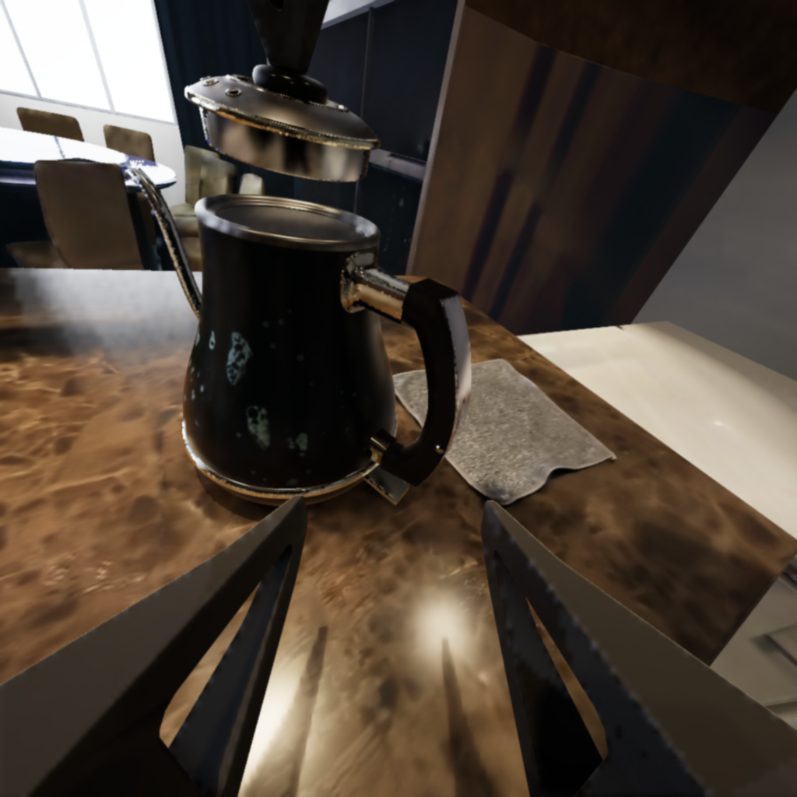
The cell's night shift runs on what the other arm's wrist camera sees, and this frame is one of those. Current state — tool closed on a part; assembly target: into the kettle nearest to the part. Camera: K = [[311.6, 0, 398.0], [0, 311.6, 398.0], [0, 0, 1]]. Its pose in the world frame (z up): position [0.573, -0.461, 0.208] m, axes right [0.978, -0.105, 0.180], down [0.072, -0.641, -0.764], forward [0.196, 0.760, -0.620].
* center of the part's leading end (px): [292, 157]
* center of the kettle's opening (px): [295, 214]
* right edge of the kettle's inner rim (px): [373, 226]
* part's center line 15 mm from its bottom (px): [291, 115]
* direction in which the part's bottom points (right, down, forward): [-0.22, 0.70, 0.68]
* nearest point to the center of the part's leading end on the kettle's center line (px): [294, 157]
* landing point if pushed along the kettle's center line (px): [293, 216]

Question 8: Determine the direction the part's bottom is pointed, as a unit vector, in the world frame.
[-0.03, 0.10, -0.99]

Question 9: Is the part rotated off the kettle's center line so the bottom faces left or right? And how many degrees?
1° left

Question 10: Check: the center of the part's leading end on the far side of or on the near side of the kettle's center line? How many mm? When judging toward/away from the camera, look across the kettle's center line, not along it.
Can't tell exactly from this view: probably between 10.0 mm to the near side and 1.0 mm to the far side. A closer look or another angle would help.

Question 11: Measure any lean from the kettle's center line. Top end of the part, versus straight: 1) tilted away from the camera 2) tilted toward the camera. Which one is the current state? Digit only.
2

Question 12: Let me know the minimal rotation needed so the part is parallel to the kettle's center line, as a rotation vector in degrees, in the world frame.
[-6, -2, 0]

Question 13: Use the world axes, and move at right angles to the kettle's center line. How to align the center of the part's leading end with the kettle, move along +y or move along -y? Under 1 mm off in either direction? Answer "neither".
+y
